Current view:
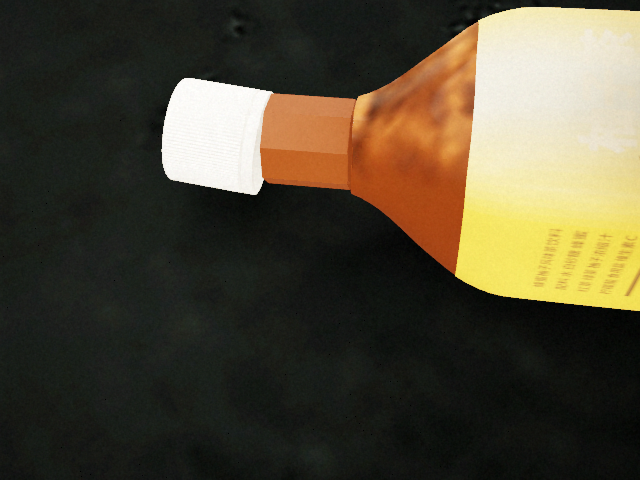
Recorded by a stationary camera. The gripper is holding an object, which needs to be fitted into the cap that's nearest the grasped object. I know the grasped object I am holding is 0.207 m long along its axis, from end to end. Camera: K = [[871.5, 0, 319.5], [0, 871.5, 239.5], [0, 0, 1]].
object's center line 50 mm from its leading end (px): (464, 153)
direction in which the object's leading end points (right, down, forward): [-0.99, -0.09, 0.14]
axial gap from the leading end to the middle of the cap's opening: 4.2 mm
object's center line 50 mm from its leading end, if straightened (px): (461, 172)
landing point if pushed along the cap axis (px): (253, 136)
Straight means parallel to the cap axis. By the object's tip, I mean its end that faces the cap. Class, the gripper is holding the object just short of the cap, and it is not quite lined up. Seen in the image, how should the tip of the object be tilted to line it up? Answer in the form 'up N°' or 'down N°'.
up 5°
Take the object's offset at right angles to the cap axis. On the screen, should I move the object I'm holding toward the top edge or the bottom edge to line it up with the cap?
bottom
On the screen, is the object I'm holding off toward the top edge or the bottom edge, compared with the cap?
top
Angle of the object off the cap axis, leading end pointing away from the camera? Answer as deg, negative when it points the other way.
3
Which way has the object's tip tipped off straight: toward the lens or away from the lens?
Away from the lens, by 3°.
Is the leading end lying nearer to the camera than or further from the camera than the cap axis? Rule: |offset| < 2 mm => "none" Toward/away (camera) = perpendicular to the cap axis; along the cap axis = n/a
nearer
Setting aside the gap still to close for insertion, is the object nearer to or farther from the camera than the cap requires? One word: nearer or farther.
nearer
